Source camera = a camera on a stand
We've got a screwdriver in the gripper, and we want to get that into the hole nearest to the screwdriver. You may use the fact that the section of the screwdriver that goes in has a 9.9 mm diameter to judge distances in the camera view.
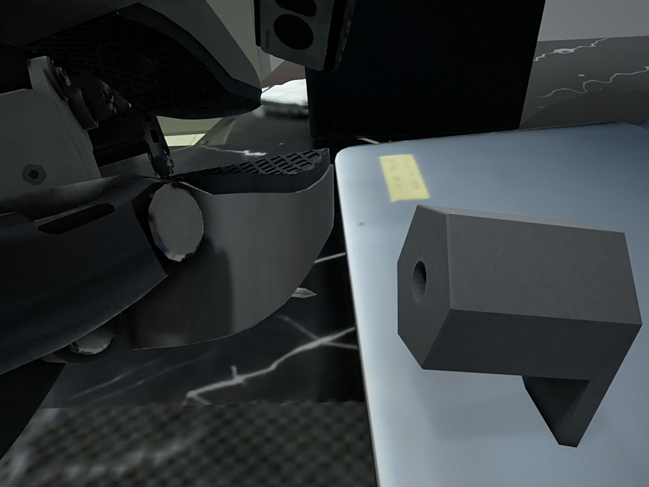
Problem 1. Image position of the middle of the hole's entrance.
(418, 281)
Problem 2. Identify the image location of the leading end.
(316, 294)
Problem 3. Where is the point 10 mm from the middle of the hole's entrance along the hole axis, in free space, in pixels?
(382, 278)
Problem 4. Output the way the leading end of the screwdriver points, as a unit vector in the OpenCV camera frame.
[0.99, 0.12, 0.12]
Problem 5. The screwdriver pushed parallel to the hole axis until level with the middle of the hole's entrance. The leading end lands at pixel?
(413, 302)
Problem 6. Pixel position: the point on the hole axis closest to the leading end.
(320, 272)
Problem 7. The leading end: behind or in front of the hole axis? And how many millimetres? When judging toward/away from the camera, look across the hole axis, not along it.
Behind, 3.5 mm
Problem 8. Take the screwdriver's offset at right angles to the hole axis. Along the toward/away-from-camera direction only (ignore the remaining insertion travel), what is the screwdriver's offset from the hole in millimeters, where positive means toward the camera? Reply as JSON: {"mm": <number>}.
{"mm": -3.5}
